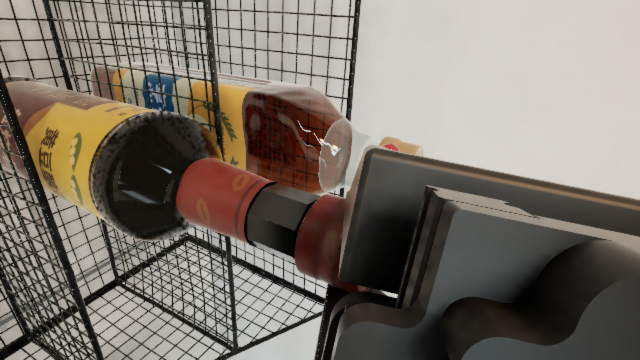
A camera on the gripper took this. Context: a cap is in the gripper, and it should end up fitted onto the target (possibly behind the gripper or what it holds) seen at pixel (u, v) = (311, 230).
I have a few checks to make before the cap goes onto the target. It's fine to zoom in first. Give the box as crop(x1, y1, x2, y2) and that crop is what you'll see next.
crop(230, 150, 380, 300)
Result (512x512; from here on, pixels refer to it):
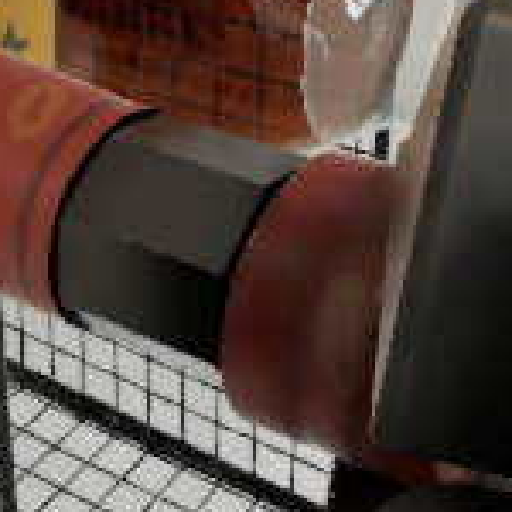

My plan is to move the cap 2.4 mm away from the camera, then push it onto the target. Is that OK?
No. That move goes the wrong way. Shift the cap 2.4 mm towards the camera. Then slide it straight on.

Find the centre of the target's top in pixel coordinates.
(279, 276)

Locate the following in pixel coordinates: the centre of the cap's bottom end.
(290, 281)

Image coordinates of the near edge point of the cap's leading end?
(228, 258)

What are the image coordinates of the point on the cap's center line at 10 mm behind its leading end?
(368, 310)

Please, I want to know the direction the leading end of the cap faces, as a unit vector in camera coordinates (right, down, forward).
[-0.86, -0.24, 0.44]

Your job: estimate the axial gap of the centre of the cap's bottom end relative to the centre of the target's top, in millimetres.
0.4

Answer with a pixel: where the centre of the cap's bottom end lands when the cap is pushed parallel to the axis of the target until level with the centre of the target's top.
(287, 280)

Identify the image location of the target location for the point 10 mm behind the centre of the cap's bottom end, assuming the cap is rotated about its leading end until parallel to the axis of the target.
(369, 310)
